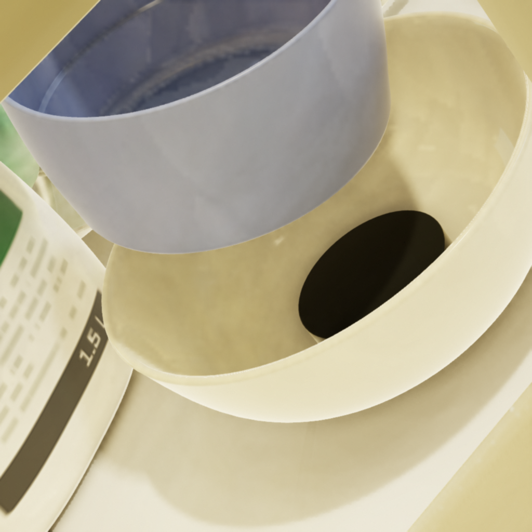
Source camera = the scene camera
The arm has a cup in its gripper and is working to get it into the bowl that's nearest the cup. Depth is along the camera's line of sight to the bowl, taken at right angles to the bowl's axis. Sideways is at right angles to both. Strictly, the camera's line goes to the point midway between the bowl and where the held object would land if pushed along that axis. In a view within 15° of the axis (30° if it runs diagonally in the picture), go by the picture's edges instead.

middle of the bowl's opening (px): [306, 187]
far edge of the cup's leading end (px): [181, 71]
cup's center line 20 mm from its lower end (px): [209, 88]
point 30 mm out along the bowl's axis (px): [246, 112]
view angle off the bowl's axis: 60 degrees
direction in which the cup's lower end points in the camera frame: [0.30, 0.72, 0.62]
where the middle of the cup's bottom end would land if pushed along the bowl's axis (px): [261, 180]

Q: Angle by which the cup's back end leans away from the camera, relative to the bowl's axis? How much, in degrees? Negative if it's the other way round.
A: -8

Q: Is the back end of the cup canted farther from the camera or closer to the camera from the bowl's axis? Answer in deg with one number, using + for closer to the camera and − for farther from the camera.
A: 8

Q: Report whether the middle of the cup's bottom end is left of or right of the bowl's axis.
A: left

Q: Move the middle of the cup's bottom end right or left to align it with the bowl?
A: right

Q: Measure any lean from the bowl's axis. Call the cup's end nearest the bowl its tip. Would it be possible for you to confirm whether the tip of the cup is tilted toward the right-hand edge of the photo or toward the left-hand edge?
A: It is tilted toward the left-hand edge.

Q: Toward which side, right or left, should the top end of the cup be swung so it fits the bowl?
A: left

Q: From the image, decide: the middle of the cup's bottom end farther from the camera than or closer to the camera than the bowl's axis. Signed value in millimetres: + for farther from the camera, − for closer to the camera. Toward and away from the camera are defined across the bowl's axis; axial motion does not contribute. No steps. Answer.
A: 19.2

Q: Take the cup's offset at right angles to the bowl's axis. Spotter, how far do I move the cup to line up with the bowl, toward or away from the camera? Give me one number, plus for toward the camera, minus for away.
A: +19.2 mm
